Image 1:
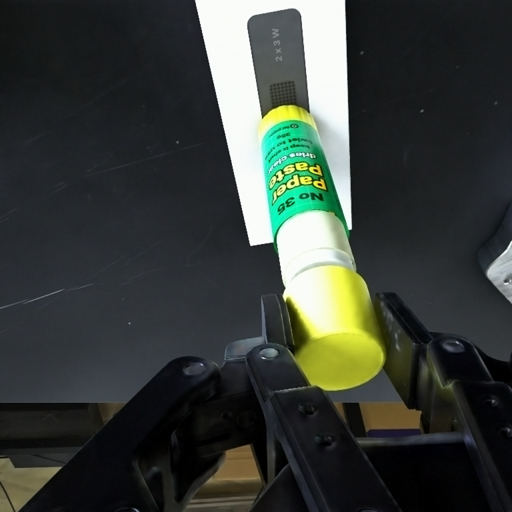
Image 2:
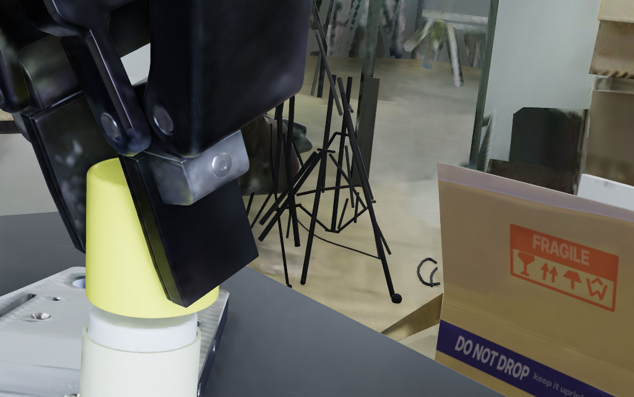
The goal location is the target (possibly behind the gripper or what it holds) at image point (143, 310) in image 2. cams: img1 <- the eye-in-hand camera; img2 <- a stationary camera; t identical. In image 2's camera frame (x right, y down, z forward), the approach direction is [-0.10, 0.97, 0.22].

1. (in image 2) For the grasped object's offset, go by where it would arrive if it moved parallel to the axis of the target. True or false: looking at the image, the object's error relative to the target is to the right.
True

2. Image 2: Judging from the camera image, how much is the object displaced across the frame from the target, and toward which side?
1.8 mm toward the right

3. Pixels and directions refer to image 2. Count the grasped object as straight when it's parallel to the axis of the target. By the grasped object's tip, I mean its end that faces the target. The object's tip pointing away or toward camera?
away

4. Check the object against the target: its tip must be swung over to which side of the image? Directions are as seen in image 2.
Left

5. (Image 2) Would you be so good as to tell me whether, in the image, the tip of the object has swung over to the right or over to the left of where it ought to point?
It has swung 2° over to the right.

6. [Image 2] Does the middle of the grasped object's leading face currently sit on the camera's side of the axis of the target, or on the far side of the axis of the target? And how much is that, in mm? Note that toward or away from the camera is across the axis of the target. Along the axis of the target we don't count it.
2.4 mm to the far side

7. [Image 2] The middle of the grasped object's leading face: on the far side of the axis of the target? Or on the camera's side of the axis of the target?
far side
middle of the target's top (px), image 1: [321, 284]
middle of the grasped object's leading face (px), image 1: [325, 297]
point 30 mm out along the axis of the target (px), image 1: [337, 354]
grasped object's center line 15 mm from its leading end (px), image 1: [331, 329]
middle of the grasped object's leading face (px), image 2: [152, 292]
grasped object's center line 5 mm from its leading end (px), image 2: [153, 271]
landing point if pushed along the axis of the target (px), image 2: [151, 307]
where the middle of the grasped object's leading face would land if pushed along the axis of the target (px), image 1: [323, 290]
